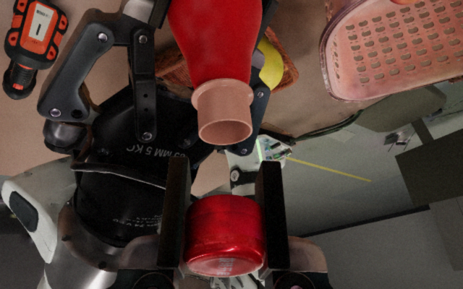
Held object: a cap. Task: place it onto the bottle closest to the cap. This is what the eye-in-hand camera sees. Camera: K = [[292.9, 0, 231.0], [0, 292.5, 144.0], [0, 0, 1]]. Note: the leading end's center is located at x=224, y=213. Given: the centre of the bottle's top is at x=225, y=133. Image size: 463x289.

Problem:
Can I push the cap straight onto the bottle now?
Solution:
Not yet. Tilt the cap's tail end 2.5° right and 14.2° away from the camera, pivoting on its leading end. Shift the cap 3 mm right and 4 mm away from the camera. Then push it straight on.
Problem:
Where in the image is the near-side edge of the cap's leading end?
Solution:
x=223, y=193
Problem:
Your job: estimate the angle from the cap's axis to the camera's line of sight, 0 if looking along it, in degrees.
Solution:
63.2°
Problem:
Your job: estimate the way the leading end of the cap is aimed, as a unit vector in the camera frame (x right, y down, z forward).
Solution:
[-0.03, -0.77, 0.64]
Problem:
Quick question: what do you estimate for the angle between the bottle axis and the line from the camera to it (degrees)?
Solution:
62.0°
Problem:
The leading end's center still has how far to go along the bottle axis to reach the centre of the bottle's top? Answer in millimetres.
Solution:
35 mm
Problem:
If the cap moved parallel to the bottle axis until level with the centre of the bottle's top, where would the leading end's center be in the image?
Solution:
x=219, y=129
